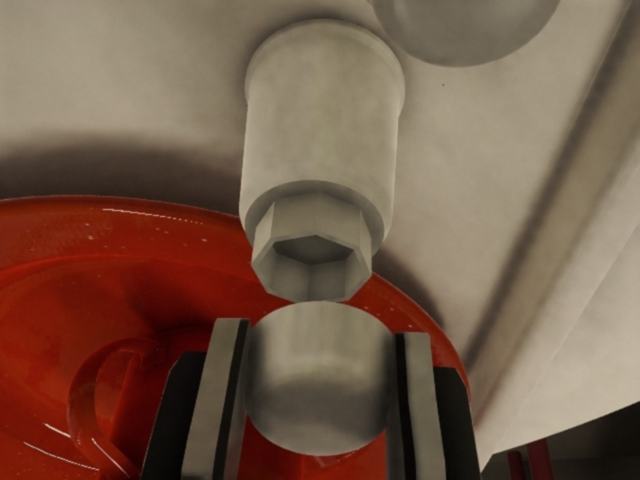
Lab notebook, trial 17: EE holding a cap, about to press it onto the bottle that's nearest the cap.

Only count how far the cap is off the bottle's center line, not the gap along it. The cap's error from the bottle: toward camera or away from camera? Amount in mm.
Away from camera, 6 mm.
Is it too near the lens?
No
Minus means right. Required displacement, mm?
3 mm
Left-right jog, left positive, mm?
3 mm
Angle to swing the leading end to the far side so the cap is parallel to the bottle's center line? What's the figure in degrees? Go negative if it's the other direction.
-8.6
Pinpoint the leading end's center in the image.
(321, 356)
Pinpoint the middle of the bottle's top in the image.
(311, 270)
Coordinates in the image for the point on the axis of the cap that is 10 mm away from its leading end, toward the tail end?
(319, 395)
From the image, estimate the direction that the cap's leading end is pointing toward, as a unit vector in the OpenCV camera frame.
[0.04, -0.63, 0.77]
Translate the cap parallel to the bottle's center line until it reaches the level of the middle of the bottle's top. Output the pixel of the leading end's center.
(325, 289)
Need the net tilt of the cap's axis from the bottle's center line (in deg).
8.6
